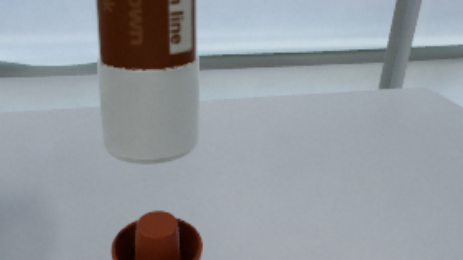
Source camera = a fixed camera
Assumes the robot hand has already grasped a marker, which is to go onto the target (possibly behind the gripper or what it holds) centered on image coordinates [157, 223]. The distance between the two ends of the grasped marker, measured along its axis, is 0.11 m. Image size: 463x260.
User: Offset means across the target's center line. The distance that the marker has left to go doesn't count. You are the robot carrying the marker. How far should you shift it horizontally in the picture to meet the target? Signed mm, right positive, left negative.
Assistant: +1 mm
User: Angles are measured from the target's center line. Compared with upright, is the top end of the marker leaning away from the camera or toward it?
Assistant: away
